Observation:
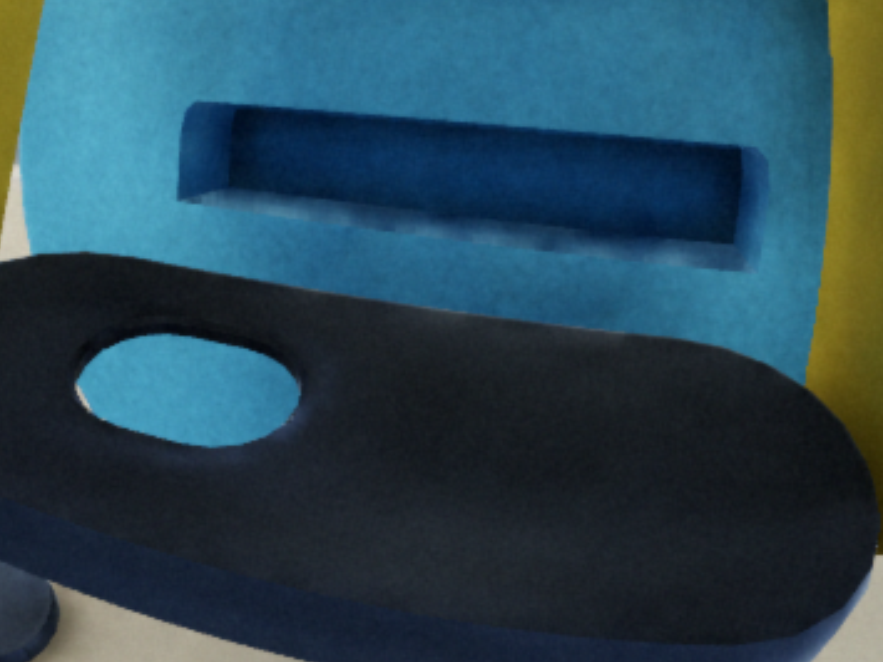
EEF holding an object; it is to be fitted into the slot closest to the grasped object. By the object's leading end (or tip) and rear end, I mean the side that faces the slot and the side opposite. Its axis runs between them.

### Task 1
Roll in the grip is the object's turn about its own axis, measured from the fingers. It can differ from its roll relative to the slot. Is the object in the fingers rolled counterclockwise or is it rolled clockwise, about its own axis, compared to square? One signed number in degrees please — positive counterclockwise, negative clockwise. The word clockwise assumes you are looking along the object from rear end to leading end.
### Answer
1

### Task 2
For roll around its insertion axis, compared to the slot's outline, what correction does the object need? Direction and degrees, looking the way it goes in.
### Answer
Counterclockwise 3°

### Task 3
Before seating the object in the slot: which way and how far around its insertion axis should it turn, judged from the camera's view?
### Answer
counterclockwise 3°

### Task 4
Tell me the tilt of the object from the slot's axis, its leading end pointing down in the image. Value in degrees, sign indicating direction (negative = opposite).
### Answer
-16

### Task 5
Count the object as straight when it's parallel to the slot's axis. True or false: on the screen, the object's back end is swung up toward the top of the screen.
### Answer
False

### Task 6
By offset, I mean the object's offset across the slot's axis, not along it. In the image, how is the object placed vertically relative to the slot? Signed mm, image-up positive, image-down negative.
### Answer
-4.3 mm

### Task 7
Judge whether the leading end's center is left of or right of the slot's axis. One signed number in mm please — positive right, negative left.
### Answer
1.3

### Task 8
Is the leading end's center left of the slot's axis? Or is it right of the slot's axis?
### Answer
Right

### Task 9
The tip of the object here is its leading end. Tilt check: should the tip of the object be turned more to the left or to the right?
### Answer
right

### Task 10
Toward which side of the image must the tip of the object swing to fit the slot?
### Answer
Right

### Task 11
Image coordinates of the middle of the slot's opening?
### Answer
[457, 181]

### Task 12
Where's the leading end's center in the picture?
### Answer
[395, 325]

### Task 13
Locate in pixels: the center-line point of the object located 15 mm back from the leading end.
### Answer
[334, 531]

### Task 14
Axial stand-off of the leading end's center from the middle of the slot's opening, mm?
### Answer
Can't tell exactly when looking along the axis: about 20 to 31 mm. A look from the side would settle it.

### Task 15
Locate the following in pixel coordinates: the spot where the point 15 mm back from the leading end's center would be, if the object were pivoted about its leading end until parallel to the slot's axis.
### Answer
[296, 438]

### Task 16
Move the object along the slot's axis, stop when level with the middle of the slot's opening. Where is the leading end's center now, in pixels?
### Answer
[469, 231]
